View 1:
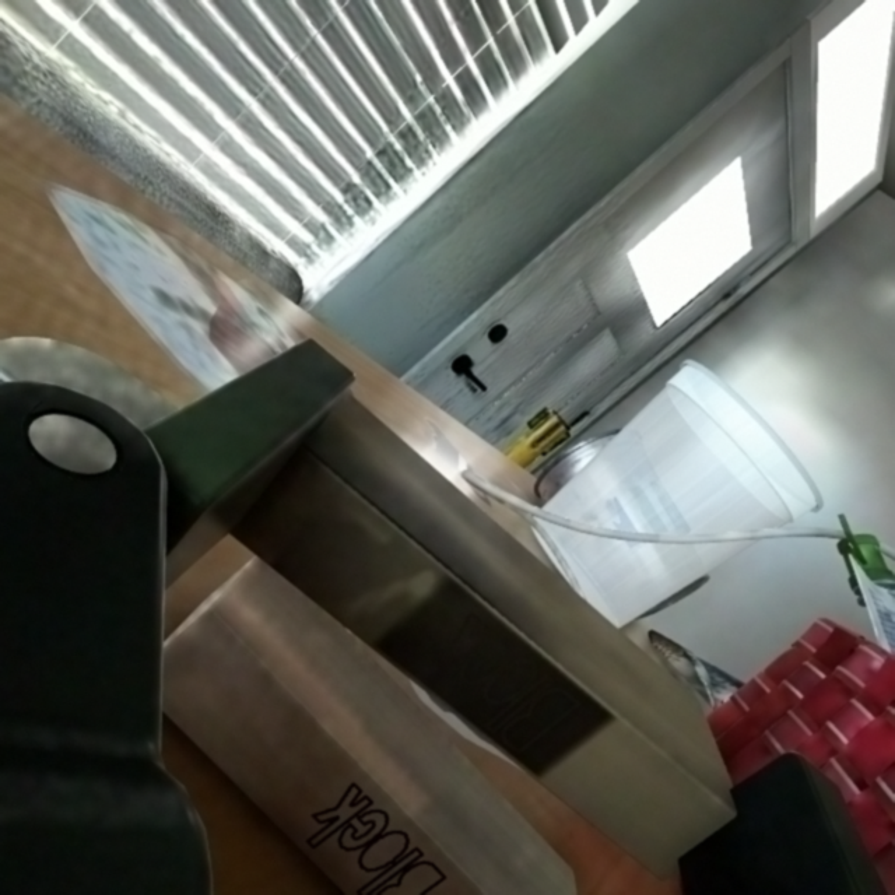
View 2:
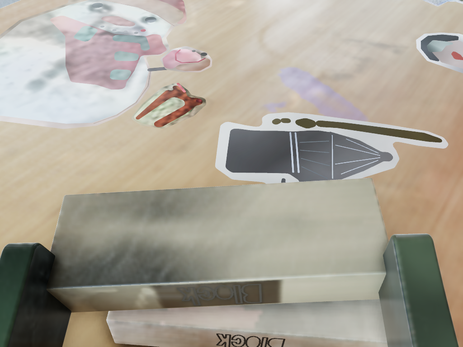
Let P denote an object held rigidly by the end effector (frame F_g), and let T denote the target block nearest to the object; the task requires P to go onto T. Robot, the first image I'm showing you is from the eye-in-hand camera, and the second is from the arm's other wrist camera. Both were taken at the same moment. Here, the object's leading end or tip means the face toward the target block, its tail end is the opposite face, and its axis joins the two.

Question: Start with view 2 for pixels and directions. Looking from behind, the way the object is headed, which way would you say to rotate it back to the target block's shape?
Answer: Clockwise.
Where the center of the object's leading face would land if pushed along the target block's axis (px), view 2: [220, 288]
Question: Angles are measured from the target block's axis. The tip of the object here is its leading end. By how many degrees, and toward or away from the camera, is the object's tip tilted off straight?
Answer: 7 degrees, away from the camera.
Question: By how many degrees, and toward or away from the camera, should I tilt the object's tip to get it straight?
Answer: 7 degrees, toward the camera.
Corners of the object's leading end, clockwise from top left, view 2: [83, 224], [362, 209], [383, 299], [65, 313]
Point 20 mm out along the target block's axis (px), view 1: [525, 678]
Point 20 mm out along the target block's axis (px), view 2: [256, 248]
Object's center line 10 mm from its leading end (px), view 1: [509, 613]
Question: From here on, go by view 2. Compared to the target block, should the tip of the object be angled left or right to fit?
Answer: Left.
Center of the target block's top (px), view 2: [251, 289]
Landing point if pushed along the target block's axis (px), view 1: [380, 720]
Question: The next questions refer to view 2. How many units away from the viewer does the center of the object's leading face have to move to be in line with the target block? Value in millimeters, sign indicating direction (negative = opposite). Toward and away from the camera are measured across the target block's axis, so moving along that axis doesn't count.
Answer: 1
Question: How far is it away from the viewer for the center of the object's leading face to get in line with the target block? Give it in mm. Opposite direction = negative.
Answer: 1
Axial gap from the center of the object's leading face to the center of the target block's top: 15 mm
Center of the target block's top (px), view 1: [419, 759]
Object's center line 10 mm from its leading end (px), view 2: [217, 239]
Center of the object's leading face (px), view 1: [459, 657]
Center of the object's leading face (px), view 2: [221, 259]
